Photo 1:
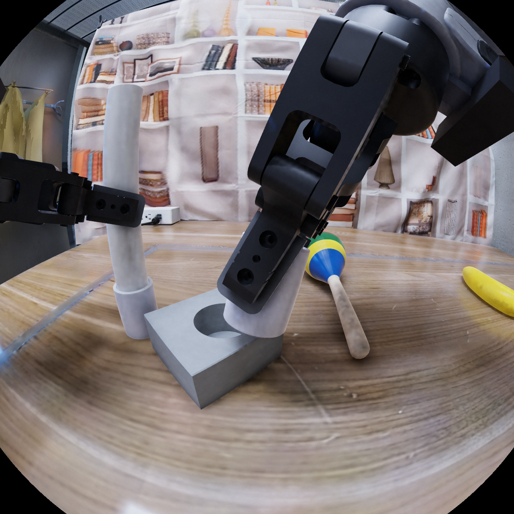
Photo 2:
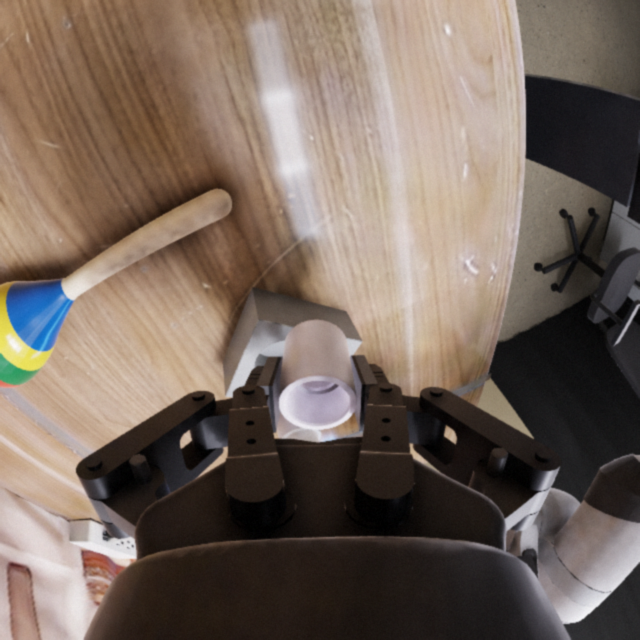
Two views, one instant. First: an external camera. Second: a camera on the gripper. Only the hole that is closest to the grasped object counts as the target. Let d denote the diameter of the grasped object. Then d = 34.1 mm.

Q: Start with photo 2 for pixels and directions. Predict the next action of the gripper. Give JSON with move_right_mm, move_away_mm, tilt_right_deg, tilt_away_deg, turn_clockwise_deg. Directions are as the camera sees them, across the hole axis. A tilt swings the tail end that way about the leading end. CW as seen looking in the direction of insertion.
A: {"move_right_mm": -19.4, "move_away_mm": 23.2, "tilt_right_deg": 12, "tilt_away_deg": 11, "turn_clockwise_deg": 0}

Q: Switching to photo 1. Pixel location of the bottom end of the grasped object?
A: [254, 321]

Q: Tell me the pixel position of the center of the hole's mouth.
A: [223, 318]

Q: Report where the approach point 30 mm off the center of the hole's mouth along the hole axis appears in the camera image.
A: [221, 277]

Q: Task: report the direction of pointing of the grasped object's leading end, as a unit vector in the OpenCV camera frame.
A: [-0.25, 0.96, 0.15]

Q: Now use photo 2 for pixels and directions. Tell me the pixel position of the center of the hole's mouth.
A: [285, 363]

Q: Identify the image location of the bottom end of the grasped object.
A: [315, 346]

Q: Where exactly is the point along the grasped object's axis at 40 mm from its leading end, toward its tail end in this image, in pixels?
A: [317, 399]

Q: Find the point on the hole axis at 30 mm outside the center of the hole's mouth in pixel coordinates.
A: [296, 401]

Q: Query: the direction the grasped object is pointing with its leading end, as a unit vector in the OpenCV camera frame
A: [-0.03, -0.51, 0.86]

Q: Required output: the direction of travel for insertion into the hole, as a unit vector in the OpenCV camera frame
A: [-0.26, -0.62, 0.74]

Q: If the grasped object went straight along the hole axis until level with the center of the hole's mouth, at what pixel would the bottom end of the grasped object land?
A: [308, 328]

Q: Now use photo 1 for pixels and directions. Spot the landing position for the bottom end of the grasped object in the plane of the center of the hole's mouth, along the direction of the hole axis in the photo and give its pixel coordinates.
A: [254, 342]

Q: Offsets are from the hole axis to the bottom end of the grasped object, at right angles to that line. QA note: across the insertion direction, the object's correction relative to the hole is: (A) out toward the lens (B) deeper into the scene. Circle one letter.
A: B

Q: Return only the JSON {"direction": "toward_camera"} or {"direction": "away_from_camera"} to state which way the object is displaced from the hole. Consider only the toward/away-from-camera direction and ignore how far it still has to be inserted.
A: {"direction": "toward_camera"}
